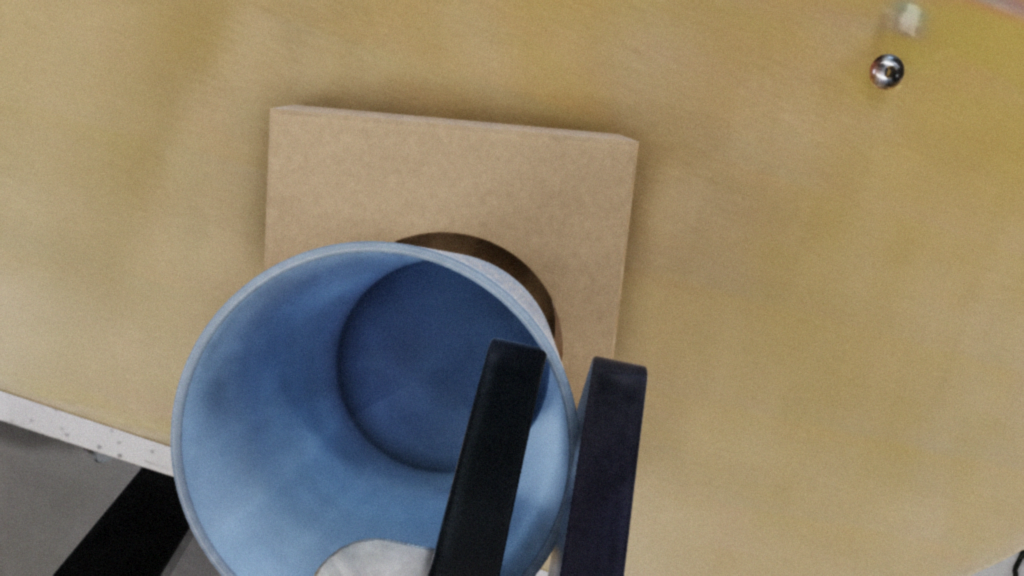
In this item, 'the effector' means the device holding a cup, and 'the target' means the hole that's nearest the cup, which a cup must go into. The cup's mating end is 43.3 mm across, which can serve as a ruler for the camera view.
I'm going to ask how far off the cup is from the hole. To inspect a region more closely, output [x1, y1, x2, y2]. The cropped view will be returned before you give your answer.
[90, 0, 660, 570]
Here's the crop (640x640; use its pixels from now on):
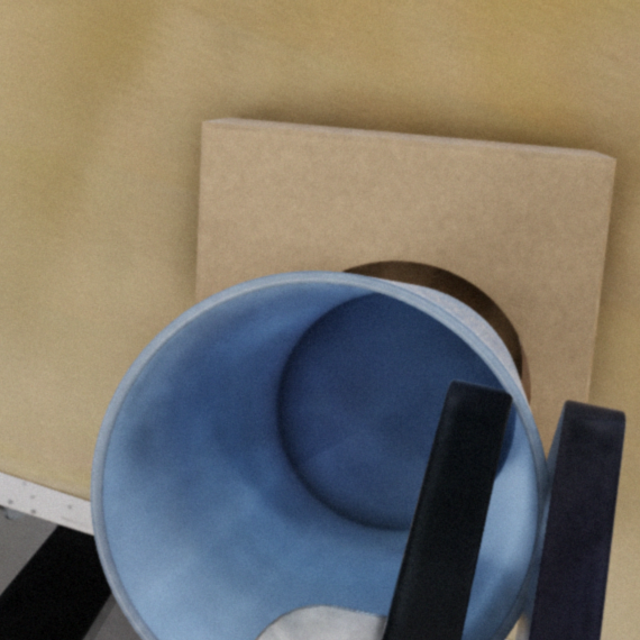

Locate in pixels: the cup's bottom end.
(397, 409)

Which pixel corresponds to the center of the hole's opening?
(396, 393)

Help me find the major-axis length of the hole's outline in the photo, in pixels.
270

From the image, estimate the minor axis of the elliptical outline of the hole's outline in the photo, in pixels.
257

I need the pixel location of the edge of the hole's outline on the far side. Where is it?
(385, 519)

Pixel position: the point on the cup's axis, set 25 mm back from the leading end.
(374, 435)

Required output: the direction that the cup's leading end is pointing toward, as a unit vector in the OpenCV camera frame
[0.06, -0.07, 1.00]

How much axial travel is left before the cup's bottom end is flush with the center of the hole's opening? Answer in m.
0.009 m

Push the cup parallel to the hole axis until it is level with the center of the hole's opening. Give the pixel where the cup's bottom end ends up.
(398, 394)

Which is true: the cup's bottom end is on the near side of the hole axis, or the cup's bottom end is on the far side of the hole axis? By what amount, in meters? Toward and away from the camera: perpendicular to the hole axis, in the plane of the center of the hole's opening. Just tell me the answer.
0.000 m

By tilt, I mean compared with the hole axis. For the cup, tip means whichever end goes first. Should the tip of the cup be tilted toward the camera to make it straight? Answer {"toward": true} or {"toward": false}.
{"toward": true}

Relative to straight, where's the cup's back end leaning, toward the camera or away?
It's leaning toward the camera.
